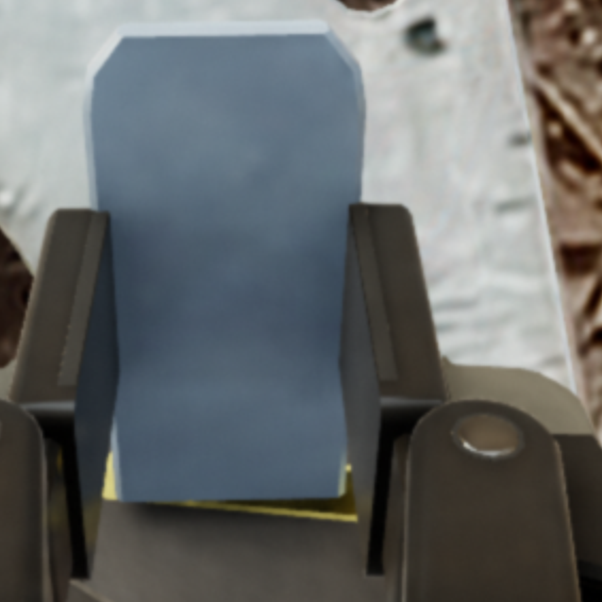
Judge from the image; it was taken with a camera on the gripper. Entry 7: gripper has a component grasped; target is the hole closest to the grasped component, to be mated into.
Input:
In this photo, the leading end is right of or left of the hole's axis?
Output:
left
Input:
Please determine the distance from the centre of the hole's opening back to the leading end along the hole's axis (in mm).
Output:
3.4 mm
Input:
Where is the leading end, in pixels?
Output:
(230, 489)
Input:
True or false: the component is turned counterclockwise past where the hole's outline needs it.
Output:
True
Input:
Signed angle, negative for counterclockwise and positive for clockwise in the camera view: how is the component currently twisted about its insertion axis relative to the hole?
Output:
-7.3°
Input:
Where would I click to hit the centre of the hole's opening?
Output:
(256, 484)
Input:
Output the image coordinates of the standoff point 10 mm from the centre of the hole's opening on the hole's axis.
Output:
(258, 429)
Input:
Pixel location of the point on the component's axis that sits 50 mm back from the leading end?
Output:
(224, 144)
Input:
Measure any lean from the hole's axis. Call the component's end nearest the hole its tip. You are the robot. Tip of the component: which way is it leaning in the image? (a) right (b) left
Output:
a
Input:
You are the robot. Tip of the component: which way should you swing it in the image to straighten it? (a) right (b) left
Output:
b
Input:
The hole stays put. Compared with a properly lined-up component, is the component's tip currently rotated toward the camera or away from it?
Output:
The tip is rotated 2.5° toward the camera.
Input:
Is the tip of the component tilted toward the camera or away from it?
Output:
toward
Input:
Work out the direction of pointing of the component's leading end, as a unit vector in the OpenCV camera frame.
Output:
[0.01, 0.85, 0.53]
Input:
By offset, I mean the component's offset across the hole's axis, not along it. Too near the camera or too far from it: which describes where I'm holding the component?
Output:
Too near the camera.
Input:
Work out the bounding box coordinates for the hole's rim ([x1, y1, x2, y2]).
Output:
[126, 451, 382, 518]
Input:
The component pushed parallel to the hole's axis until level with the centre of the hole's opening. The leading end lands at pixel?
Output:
(229, 507)
